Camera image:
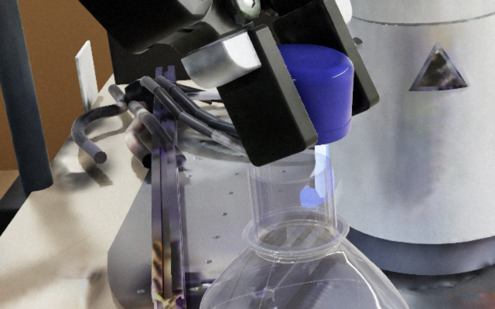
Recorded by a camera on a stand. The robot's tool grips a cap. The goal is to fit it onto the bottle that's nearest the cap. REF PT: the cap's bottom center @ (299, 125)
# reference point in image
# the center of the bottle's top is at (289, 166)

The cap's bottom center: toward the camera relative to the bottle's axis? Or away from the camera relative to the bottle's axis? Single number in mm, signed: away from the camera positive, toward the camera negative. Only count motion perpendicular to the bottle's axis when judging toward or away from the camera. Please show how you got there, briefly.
Bottom at (299, 125), bottle at (289, 166)
Gap along the axis ≈ 7.7 mm
Pushed straight on, it lands at (301, 149)
Its miss has a component of 16.4 px away from the camera
Scale that way ≈ 1.24 px/mm
Offset = 16.4 / 1.24 = 13.2 mm
=> 13.2

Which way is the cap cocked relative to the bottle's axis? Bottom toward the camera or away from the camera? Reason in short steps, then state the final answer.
If it were straight, the cap would be seen about 70° from end-on
It's seen about 67° from end-on
Its top leans 70 - 67 = 3° toward the camera, so its bottom points away from the camera
=> Away

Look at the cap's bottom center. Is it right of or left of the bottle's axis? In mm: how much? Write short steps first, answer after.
Bottom at (299, 125), bottle at (289, 166)
Gap along the axis ≈ 7.7 mm
Pushed straight on, it lands at (301, 149)
Its miss has a component of 13.1 px right
Scale that way ≈ 3.32 px/mm
Offset = 13.1 / 3.32 = 3.9 mm
=> Right, 3.9 mm

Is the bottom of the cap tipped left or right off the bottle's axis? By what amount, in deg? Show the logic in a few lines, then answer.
Bottom at (299, 125)
20 mm back along its center line: (302, 63)
If it were straight, that would be at (293, 62)
The difference has a component of 8.6 px right
At about 3.37 px/mm, that's 8.6 / 3.37 = 2.6 mm
Its top leans asin(2.6 / 20) = 7° that way, so its bottom points left
=> Left, 7°
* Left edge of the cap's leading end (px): (248, 124)
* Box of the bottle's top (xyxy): [247, 150, 332, 184]
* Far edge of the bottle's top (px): (288, 150)
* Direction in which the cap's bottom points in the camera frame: [-0.03, 0.91, 0.42]
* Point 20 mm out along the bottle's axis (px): (283, 102)
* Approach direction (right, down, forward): [0.10, 0.92, 0.37]
